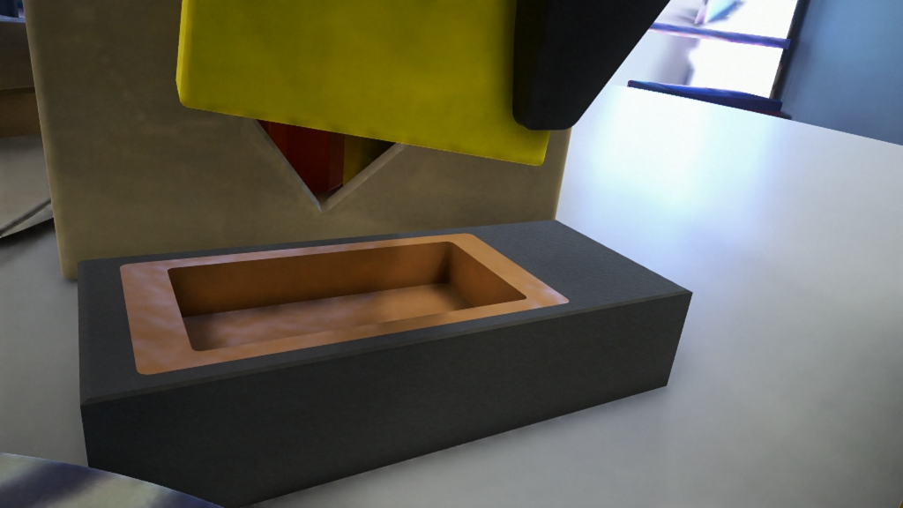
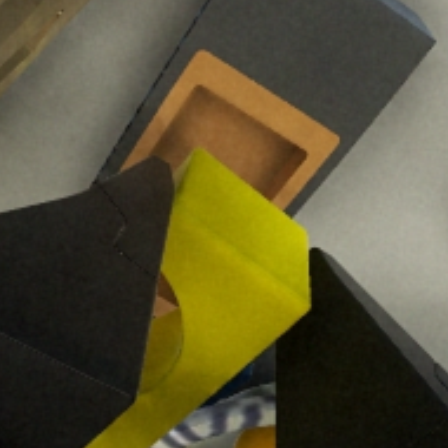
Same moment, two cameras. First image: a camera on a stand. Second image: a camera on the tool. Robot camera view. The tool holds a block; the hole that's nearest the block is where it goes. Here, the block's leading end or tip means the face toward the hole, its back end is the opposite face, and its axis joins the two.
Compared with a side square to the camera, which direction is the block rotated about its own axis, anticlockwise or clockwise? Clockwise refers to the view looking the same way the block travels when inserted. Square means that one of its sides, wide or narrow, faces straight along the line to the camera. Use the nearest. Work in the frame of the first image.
Anticlockwise
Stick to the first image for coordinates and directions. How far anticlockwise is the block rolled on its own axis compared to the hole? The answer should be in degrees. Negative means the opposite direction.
-6
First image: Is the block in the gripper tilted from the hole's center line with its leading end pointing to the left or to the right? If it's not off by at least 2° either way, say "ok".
Left
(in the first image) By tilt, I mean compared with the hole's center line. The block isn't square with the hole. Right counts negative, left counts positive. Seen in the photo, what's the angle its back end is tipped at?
-7°
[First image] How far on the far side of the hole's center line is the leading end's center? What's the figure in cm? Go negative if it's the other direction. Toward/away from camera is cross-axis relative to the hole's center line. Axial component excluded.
-0.01
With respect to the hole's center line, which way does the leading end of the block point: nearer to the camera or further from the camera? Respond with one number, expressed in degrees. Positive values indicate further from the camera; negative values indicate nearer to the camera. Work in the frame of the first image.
-5
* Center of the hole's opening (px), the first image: [351, 283]
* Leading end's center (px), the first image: [361, 127]
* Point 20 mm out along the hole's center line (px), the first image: [357, 185]
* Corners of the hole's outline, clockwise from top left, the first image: [166, 268], [450, 240], [529, 298], [192, 353]
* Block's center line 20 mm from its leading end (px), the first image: [381, 9]
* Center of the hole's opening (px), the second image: [187, 208]
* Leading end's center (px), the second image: [165, 283]
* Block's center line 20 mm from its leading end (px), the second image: [150, 335]
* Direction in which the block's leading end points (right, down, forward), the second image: [0.09, -0.28, 0.96]
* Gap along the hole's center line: 3.09 cm
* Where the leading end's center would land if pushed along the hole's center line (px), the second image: [188, 208]
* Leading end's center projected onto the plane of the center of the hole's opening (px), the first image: [352, 284]
